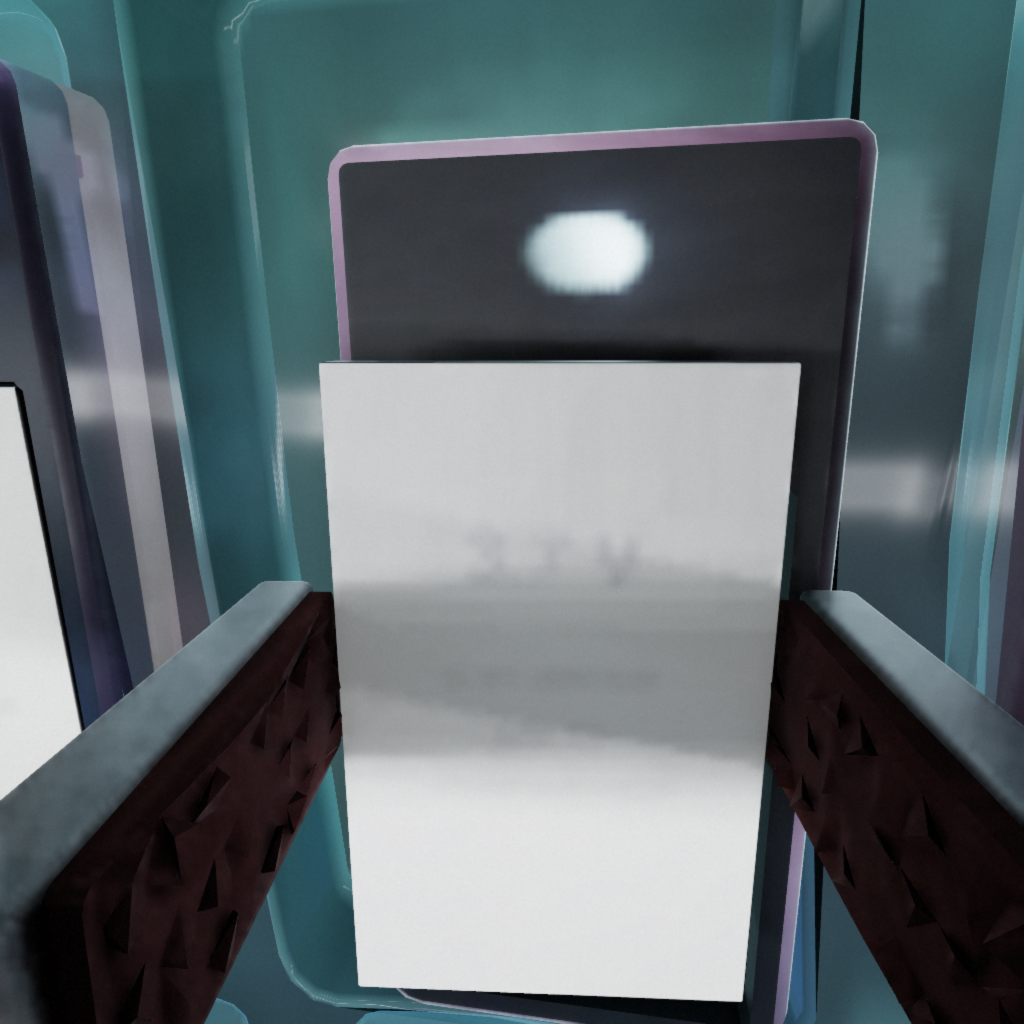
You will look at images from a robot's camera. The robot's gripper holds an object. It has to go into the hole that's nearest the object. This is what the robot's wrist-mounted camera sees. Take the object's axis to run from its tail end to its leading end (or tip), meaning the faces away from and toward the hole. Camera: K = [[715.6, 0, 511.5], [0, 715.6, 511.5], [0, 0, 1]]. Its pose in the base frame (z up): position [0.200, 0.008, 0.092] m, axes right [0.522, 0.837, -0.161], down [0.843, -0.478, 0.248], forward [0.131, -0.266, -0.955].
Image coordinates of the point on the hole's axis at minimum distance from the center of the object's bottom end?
(573, 808)

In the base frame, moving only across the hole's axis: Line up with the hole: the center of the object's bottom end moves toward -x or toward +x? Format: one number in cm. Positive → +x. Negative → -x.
1.29

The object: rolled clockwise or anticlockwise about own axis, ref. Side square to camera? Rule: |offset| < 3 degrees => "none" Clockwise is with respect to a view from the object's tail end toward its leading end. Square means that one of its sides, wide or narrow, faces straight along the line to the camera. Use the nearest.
none

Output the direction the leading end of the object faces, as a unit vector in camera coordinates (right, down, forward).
[0.05, -0.24, 0.97]

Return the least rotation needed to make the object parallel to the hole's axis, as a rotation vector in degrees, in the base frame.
[6, -3, 0]

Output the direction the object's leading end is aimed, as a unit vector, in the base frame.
[-0.05, -0.10, -0.99]

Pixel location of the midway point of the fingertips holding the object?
(551, 671)

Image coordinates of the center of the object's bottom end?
(551, 692)

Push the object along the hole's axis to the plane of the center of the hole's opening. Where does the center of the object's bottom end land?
(558, 662)

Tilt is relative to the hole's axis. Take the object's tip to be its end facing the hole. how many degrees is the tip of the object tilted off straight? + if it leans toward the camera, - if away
-2°

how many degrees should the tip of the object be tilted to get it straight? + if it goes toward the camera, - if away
+2°

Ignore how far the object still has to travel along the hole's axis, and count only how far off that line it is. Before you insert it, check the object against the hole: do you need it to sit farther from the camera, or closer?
Farther

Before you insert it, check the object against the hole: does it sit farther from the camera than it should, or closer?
Closer

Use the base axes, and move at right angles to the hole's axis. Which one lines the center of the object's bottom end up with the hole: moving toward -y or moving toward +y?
-y

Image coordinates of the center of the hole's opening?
(578, 770)

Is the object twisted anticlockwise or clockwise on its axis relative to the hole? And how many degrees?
0 degrees
